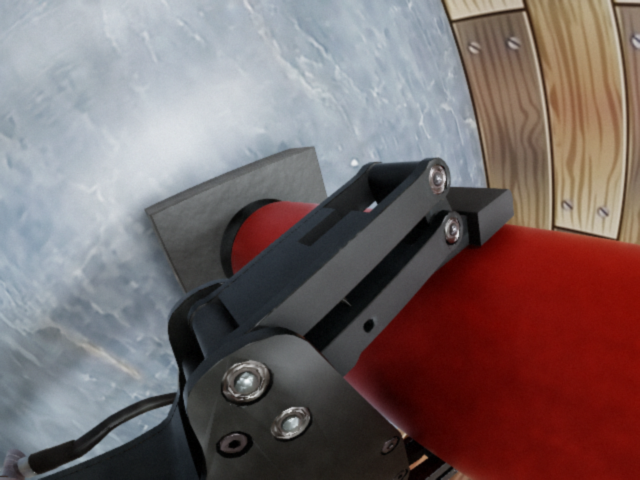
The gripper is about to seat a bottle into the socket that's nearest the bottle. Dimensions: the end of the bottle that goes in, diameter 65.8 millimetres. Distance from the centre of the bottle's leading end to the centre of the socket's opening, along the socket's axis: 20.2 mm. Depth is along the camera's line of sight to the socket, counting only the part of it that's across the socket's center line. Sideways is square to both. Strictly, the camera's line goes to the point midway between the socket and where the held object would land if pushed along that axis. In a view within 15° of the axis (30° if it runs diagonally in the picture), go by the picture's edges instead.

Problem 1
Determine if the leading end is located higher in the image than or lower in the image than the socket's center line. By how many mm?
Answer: 0.3 mm higher

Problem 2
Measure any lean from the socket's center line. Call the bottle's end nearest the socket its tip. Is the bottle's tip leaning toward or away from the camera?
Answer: It's leaning away from the camera.

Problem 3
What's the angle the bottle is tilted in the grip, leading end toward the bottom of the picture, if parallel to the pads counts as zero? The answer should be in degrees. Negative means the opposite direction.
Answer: -0.1

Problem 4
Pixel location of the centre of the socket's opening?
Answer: (267, 248)

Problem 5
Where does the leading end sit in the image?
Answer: (281, 255)

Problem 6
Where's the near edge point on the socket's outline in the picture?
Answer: (225, 229)

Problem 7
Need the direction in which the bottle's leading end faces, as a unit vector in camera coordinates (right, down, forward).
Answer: [-0.52, -0.14, 0.84]

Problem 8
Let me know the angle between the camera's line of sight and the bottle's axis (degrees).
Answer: 26.6

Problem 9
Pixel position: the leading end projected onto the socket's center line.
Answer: (282, 256)

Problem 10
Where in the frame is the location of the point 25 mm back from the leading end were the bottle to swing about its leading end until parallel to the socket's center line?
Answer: (305, 265)

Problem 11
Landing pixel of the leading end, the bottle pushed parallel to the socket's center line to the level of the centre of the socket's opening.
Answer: (266, 248)

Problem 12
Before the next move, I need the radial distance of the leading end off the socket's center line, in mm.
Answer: 1.0
